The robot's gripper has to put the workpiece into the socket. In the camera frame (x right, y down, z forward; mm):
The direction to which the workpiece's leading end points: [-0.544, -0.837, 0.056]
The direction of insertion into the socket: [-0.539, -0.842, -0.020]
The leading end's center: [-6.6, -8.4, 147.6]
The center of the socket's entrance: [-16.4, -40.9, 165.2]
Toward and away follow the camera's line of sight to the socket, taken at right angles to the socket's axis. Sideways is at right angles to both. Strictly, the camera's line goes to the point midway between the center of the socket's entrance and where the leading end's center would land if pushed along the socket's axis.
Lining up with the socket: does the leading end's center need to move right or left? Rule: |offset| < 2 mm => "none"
Right
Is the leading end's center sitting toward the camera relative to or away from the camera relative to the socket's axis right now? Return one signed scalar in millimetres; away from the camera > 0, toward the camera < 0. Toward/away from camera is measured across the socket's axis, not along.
-18.5
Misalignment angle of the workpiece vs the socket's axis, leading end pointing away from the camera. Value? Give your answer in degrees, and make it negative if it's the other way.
4
